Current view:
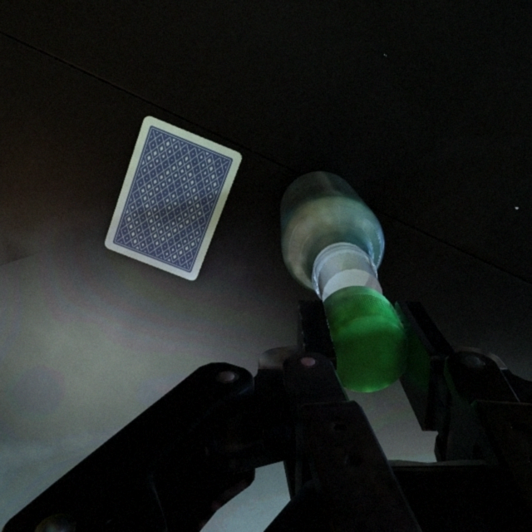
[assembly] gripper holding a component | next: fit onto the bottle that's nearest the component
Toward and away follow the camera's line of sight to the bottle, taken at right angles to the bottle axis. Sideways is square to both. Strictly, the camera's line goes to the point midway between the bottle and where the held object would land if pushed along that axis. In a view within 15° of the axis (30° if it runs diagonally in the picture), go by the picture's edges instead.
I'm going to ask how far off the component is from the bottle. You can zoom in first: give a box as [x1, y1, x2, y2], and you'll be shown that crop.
[300, 240, 430, 370]
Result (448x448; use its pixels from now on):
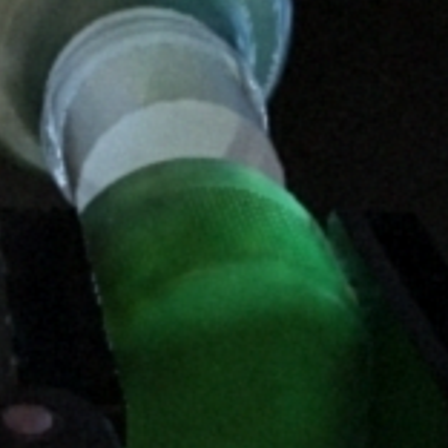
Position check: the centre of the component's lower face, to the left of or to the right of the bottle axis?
Left
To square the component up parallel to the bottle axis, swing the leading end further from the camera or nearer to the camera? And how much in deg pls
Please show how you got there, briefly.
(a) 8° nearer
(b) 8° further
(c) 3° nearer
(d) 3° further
Leading end at [188, 281]
20 mm back along its center line: [226, 384]
If it were straight, that would be at [220, 375]
The difference has a component of 10.4 px further from the camera
At about 10.99 px/mm, that's 10.4 / 10.99 = 0.9 mm
Its back end leans asin(0.9 / 20) = 3° that way, so its leading end points nearer to the camera
So: d
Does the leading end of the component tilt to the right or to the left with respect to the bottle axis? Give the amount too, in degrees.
1° left
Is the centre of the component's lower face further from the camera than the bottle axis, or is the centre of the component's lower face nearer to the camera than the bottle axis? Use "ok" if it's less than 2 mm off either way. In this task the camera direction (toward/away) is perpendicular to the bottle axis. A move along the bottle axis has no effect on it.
Further
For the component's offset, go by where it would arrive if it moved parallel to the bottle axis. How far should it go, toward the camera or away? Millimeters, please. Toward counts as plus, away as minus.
+2.4 mm
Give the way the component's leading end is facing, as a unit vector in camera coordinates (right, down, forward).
[-0.01, -0.33, 0.94]
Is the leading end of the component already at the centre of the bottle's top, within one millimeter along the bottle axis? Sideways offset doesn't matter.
No
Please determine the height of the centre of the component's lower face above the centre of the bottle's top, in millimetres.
14.0
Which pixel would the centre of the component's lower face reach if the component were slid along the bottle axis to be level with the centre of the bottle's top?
[169, 226]
